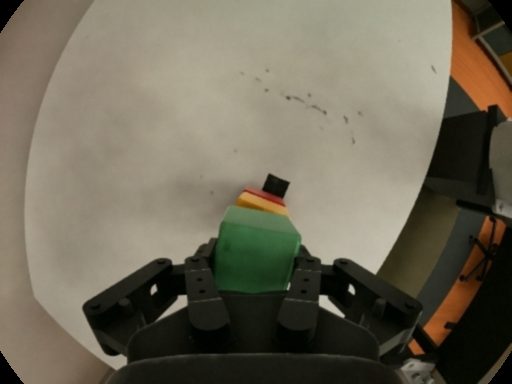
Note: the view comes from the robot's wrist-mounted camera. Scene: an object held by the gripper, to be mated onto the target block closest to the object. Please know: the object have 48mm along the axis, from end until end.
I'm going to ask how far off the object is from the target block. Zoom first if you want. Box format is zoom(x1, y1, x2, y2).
zoom(190, 190, 320, 320)
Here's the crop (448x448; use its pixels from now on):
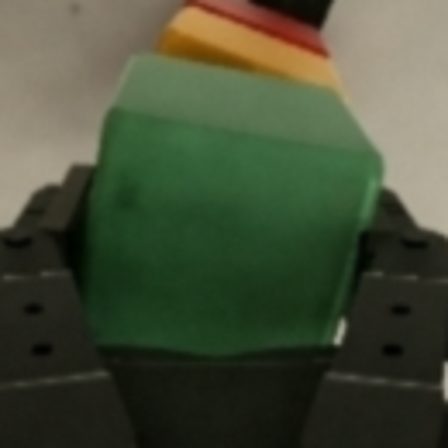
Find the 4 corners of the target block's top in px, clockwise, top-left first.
(164, 28), (350, 101), (274, 265), (101, 199)
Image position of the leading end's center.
(217, 166)
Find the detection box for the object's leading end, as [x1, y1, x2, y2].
[102, 49, 338, 268]
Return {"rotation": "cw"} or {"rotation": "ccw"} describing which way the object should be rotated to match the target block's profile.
{"rotation": "cw"}
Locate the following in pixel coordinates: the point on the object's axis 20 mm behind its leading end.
(218, 201)
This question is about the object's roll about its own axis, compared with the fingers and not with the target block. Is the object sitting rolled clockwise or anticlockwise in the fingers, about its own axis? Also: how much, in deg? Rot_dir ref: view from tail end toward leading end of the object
clockwise, 11°
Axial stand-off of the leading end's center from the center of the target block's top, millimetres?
Can't tell exactly from this far: about 0 to 11 mm. A closer look would help.
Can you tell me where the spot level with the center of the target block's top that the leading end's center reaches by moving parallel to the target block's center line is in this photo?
(219, 155)
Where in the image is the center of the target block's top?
(221, 153)
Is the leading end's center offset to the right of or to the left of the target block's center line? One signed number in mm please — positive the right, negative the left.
-1
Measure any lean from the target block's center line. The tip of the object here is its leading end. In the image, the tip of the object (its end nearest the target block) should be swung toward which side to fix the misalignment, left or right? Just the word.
right
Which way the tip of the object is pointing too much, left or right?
It points too much to the left.
